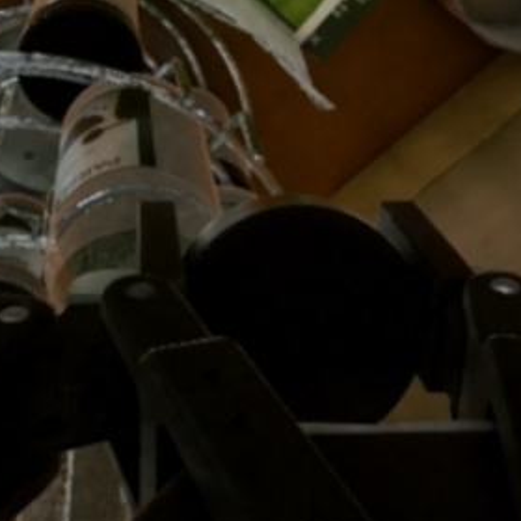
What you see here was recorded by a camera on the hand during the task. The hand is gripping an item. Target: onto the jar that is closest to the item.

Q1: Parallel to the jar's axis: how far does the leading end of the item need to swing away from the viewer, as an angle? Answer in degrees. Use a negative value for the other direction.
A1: -19
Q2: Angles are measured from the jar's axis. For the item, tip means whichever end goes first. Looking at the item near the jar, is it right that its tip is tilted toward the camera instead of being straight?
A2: No
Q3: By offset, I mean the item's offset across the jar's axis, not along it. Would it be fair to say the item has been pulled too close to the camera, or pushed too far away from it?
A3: pulled
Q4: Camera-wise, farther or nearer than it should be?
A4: Nearer
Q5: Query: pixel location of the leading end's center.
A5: (287, 311)
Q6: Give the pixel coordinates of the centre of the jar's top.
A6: (139, 271)
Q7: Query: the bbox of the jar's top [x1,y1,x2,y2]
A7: [43, 186, 235, 348]
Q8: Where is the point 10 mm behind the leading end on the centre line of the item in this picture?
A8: (297, 328)
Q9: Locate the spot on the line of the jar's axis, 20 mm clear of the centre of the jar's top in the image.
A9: (142, 325)
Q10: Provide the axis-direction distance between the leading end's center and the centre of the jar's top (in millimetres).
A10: 34.2
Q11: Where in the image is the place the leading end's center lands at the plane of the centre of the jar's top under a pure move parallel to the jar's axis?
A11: (258, 219)
